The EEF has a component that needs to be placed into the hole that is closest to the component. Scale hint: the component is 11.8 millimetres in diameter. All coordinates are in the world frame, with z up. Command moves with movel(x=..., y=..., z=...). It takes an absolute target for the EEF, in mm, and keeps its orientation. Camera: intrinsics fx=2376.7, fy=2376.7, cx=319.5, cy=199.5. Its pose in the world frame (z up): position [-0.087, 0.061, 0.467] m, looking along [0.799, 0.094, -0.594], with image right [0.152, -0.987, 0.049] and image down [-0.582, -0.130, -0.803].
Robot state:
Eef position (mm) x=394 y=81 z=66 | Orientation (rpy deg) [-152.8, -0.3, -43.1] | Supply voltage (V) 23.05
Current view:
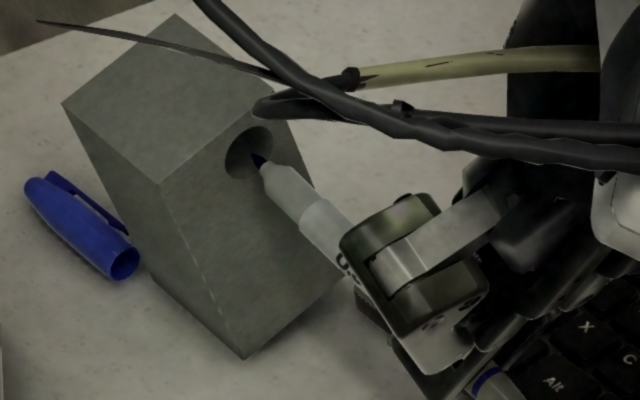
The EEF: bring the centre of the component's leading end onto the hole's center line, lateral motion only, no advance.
movel(x=394, y=81, z=66)
